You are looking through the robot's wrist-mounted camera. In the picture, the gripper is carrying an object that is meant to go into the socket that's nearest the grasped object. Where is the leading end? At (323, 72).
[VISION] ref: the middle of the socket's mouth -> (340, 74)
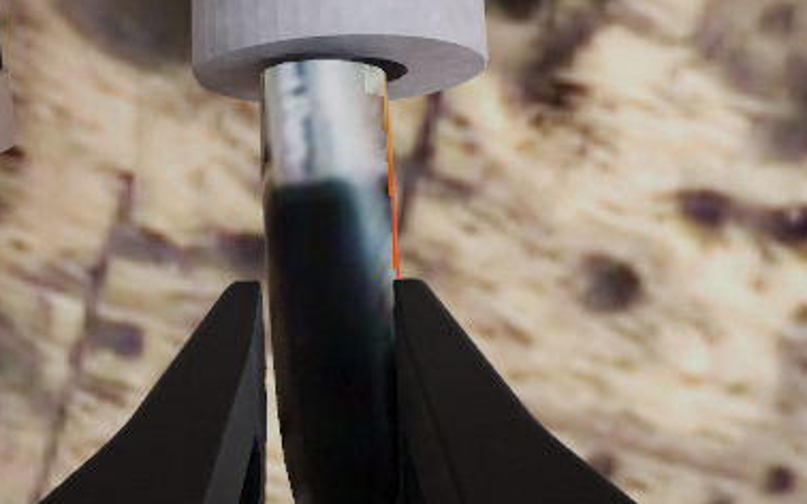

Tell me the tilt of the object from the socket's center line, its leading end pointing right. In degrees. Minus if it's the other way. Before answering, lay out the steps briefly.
Leading end at (323, 72)
30 mm back along its center line: (334, 366)
If it were straight, that would be at (335, 366)
The difference has a component of 1.4 px left
At about 10.07 px/mm, that's 1.4 / 10.07 = 0.1 mm
Its back end leans asin(0.1 / 30) = 0° that way
=> 0

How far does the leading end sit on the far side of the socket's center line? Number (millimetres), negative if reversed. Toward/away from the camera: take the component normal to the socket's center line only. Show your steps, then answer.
Leading end at (323, 72), socket at (340, 74)
Gap along the axis ≈ 1.0 mm
Pushed straight in, it lands at (322, 63)
Its miss has a component of 11.0 px towards the camera
Scale that way ≈ 2.26 px/mm
Offset = 11.0 / 2.26 = 4.9 mm
=> -4.9

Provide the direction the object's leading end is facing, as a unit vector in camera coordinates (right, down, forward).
[-0.03, -0.97, 0.25]

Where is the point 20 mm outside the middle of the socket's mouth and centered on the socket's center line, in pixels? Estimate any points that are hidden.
(349, 257)
